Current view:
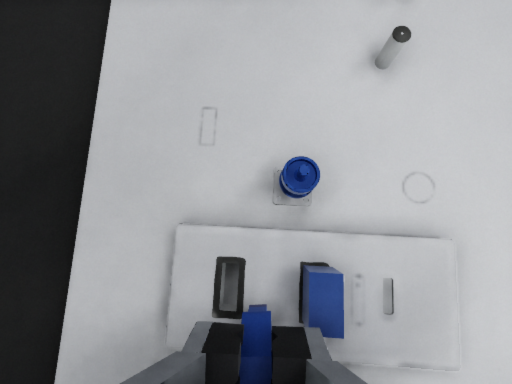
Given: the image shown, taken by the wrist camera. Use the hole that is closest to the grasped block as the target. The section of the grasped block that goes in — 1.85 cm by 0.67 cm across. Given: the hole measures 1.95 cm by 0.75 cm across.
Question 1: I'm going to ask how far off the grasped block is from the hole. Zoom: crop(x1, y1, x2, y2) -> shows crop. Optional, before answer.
crop(140, 194, 330, 384)
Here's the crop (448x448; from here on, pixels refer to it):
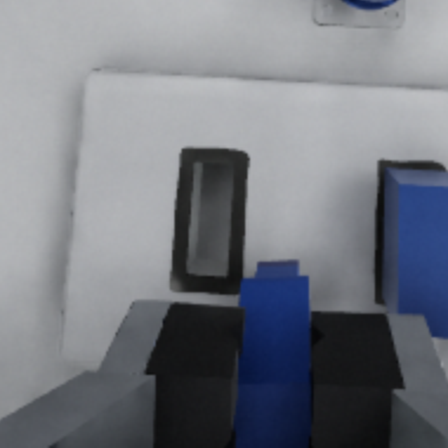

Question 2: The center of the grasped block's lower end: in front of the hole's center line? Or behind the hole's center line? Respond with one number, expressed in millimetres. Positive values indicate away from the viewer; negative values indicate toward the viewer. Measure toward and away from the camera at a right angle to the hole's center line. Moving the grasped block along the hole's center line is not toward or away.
8.6

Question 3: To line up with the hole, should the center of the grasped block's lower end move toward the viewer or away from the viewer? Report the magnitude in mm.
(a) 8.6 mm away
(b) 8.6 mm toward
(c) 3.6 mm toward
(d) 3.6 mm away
b

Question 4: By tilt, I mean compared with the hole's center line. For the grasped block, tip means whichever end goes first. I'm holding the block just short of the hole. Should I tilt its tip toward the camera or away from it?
Away from the camera.

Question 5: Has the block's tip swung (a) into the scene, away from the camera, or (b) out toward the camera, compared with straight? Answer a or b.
b

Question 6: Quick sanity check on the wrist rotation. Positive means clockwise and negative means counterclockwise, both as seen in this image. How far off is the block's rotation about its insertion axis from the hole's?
-6°

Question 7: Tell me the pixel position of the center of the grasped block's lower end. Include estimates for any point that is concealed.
x=281, y=319

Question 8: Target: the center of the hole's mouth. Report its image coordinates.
x=210, y=219

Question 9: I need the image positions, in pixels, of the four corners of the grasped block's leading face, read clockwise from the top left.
x=257, y=261, x=299, y=259, x=305, y=379, x=263, y=380

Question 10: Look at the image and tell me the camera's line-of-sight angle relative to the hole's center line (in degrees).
15

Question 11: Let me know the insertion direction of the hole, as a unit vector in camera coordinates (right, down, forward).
[0.05, 0.14, 0.99]

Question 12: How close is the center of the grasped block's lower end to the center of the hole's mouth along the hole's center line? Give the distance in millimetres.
Hard to tell when looking along the axis: roughly 2 to 15 mm. A side view would help.

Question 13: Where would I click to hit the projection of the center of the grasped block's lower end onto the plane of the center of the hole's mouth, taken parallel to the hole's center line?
x=283, y=301

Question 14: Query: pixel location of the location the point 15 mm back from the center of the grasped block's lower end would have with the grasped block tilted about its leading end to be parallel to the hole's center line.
x=277, y=361
